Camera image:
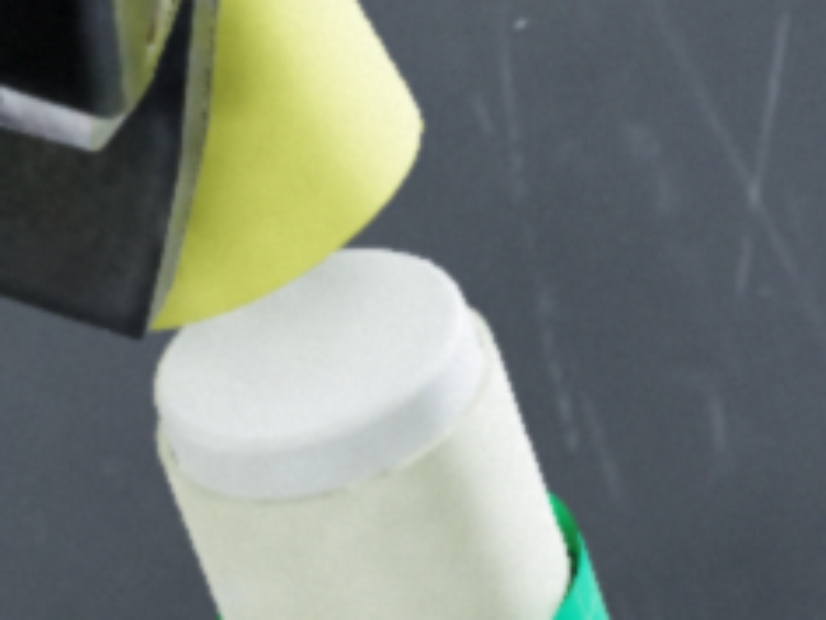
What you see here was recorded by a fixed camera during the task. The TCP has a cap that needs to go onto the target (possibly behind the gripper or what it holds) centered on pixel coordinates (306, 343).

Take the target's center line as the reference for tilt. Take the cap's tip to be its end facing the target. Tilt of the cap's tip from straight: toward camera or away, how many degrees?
Toward, 4°
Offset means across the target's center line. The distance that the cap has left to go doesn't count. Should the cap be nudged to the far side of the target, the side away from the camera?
No
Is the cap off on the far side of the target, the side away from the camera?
Yes
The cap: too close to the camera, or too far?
Too far
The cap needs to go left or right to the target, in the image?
Right
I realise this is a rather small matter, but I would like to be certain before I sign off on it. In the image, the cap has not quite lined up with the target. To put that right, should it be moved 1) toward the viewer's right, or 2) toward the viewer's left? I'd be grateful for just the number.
1
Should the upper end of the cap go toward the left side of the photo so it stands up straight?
No
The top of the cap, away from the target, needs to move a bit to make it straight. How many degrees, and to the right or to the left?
9° to the right
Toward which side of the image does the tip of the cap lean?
Right
